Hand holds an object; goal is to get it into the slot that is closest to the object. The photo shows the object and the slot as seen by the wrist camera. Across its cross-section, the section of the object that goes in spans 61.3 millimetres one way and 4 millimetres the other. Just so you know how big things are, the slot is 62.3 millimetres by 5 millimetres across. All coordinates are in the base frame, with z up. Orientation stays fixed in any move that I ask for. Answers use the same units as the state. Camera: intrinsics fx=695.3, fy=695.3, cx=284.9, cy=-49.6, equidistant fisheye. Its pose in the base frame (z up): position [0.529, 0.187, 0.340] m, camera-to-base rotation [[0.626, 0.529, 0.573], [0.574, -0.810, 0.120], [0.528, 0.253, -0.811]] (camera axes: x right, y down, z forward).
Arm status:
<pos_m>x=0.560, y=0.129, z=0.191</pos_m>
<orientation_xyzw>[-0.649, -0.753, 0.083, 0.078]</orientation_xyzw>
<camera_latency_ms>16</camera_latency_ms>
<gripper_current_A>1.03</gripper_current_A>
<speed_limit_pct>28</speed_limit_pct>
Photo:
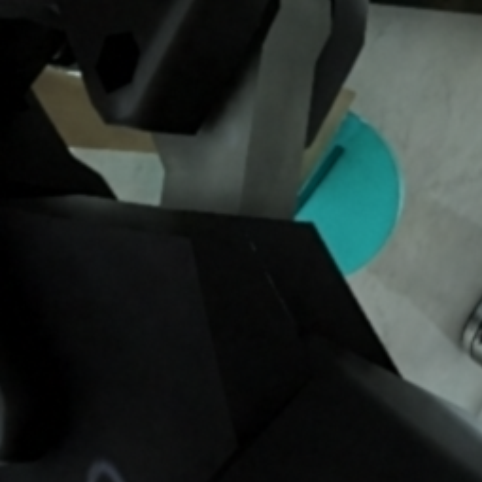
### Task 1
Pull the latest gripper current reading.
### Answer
1.03 A
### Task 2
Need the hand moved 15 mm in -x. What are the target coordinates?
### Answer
x=0.545, y=0.129, z=0.191
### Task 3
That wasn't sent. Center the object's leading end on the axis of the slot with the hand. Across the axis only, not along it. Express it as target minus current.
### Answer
x=0.003, y=-0.029, z=0.004
